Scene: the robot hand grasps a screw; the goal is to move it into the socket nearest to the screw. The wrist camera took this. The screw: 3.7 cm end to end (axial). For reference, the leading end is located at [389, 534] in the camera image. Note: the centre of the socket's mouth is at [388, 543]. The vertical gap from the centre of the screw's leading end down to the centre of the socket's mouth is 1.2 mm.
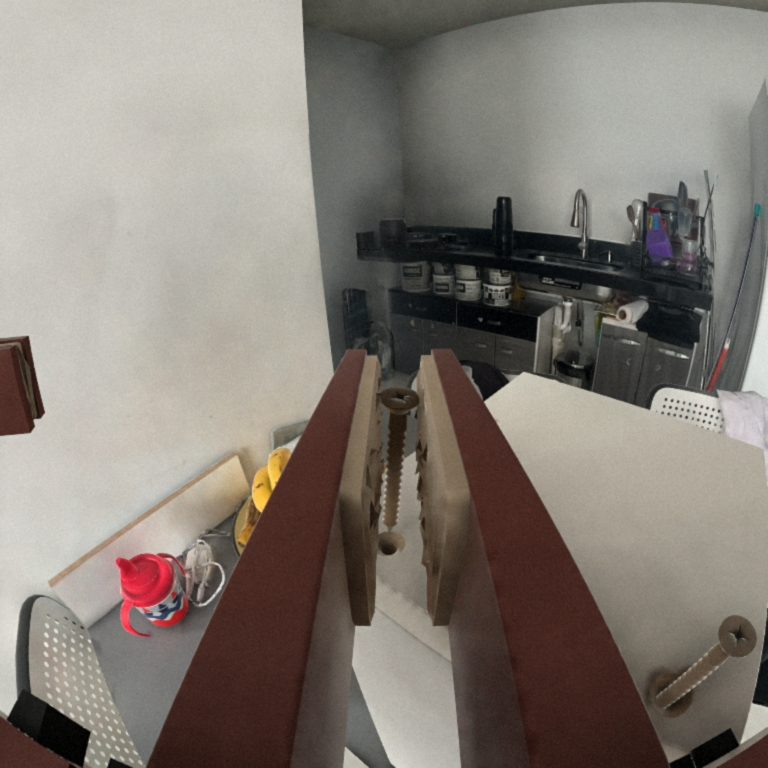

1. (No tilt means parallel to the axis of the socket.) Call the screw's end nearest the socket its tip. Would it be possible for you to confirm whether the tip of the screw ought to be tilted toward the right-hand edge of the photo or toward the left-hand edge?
It ought to be tilted toward the right-hand edge.
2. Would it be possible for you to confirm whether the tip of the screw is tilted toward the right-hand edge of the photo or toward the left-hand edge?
It is tilted toward the left-hand edge.
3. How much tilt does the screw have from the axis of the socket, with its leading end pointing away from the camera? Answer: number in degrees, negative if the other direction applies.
2
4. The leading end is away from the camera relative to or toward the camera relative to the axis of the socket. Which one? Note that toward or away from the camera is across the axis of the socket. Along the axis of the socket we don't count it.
Away
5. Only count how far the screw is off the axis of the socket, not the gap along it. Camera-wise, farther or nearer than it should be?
Farther
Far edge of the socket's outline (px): [387, 533]
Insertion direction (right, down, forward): [0.06, 0.90, 0.44]
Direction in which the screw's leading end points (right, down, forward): [-0.04, 0.88, 0.46]
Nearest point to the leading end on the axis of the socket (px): [388, 540]
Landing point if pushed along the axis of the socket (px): [389, 537]
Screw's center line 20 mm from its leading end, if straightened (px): [383, 467]
